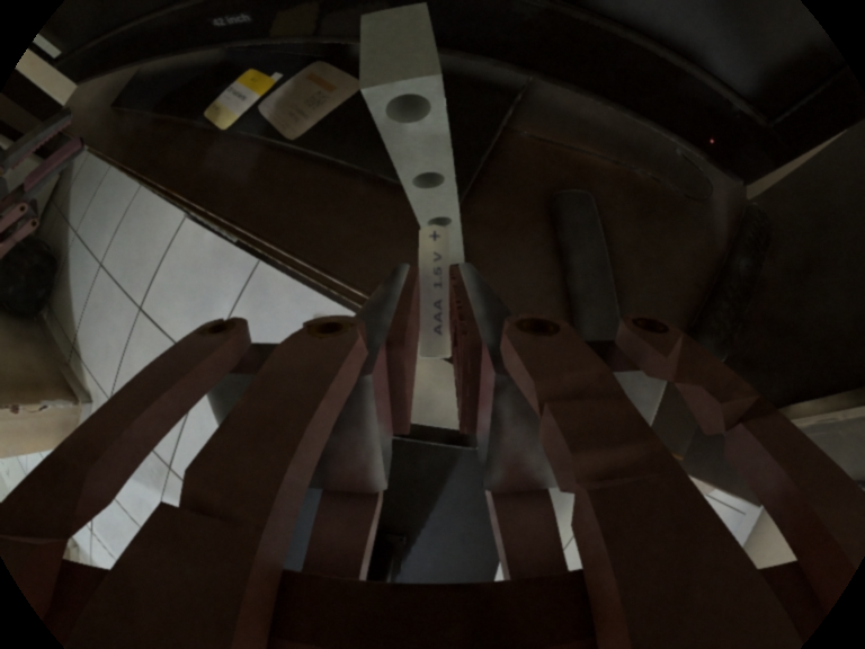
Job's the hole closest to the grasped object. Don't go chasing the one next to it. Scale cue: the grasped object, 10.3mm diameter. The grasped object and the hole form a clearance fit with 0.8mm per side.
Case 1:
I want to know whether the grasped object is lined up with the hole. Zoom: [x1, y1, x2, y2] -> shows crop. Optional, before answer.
[340, 120, 570, 350]
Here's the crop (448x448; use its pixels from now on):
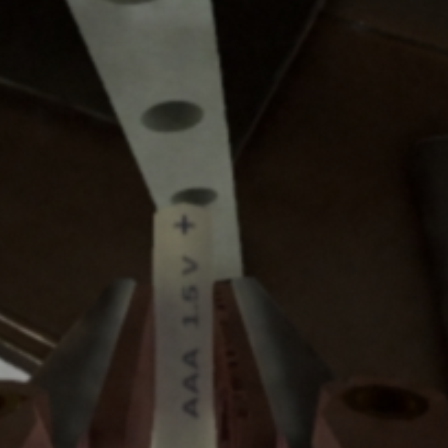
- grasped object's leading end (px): (183, 208)
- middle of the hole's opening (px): (172, 117)
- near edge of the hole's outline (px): (170, 101)
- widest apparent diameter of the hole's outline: 64 px
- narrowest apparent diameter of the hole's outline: 31 px
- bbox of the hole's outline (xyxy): [140, 100, 203, 132]
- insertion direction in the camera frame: [-0.11, -0.99, 0.11]
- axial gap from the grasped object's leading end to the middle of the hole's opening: 20.5 mm
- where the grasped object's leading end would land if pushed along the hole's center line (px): (171, 110)
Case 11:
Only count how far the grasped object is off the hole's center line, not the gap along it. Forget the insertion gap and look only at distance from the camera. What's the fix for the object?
Move it away from the camera.
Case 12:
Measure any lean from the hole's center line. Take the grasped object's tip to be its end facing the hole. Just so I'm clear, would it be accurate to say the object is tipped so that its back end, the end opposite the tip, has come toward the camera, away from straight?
Yes
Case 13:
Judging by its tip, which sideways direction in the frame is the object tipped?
Right
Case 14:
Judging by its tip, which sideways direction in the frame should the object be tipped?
Left
